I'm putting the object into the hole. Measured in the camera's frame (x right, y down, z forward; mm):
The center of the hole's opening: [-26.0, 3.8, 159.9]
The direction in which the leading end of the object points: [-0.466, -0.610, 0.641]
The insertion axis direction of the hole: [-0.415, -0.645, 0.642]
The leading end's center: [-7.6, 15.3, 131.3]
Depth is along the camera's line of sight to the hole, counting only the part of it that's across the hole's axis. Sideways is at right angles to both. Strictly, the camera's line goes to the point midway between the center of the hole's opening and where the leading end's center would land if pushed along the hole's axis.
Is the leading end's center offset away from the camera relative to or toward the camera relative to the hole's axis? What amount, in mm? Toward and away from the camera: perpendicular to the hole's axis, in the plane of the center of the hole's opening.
toward, 10.8 mm
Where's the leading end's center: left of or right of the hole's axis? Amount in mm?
right, 7.6 mm
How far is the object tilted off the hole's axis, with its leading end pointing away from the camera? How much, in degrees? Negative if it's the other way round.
1
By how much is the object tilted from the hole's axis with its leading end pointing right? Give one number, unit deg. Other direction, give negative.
-3
